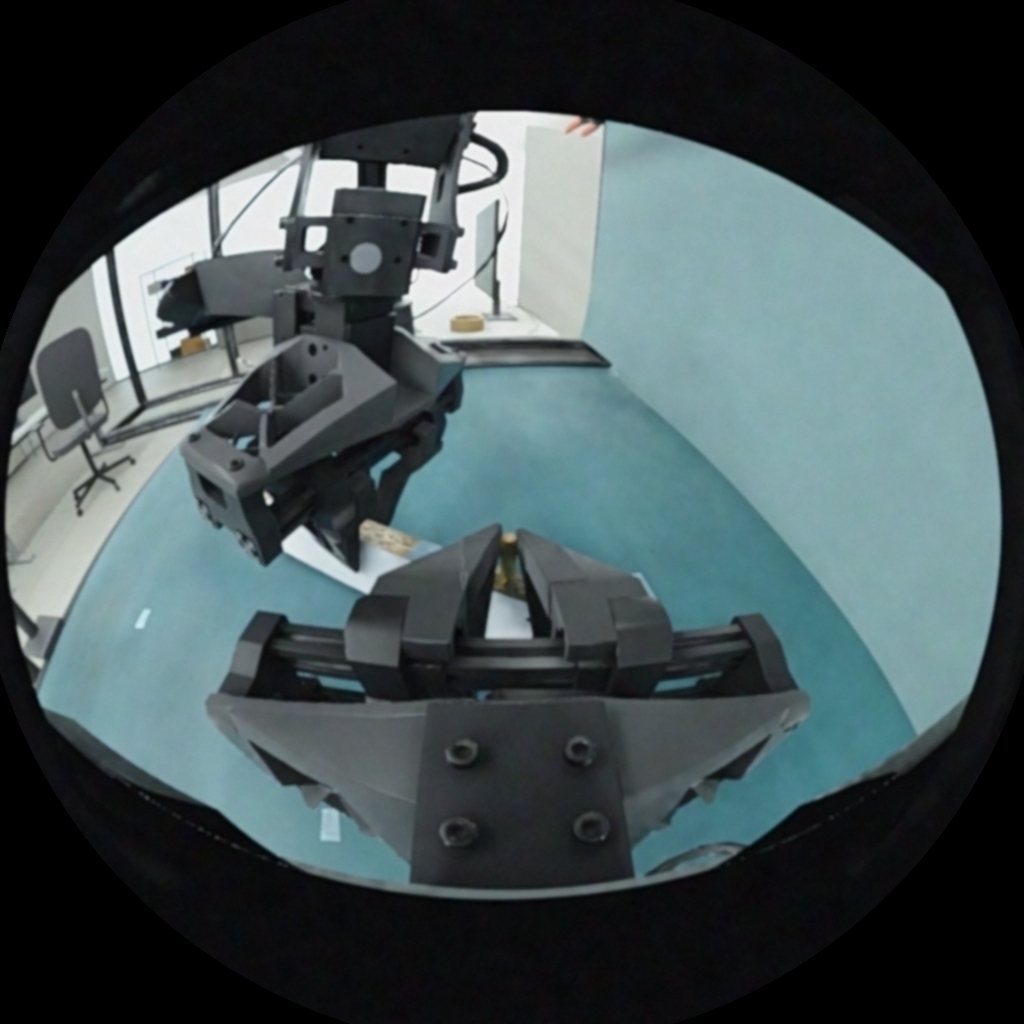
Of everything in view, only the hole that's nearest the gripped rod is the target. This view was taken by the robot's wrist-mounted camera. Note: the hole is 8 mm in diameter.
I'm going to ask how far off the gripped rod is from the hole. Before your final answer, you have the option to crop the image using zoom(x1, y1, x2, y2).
zoom(450, 520, 550, 620)
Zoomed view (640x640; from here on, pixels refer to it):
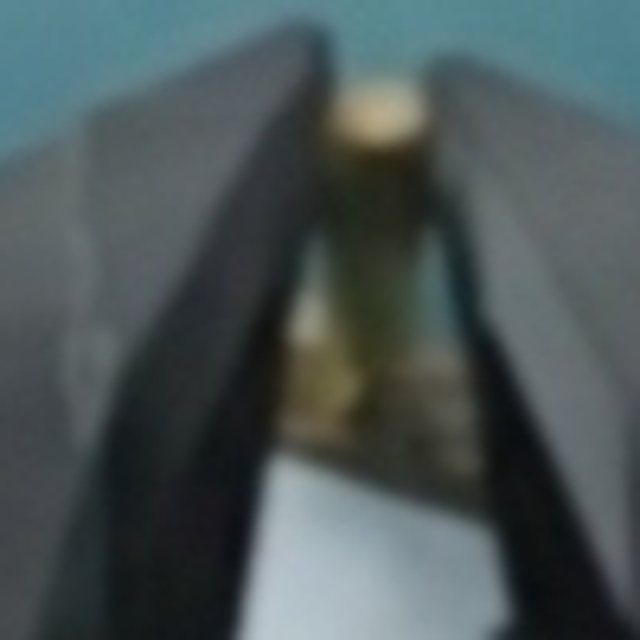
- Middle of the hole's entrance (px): x=305, y=380
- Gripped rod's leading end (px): x=371, y=350
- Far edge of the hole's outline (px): x=307, y=339
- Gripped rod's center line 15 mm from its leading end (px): x=374, y=210
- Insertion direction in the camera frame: [-0.04, 0.77, 0.64]
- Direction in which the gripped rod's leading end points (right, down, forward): [-0.02, 0.77, 0.64]
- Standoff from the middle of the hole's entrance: 2 mm
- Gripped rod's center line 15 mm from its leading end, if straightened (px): x=379, y=210
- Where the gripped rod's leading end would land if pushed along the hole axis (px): x=370, y=365

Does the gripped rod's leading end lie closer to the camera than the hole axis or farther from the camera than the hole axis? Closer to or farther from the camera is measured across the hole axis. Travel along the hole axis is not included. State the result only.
Farther

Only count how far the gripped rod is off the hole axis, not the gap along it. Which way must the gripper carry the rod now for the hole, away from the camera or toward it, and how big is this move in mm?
Toward the camera, 2 mm.

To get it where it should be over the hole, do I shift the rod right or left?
left
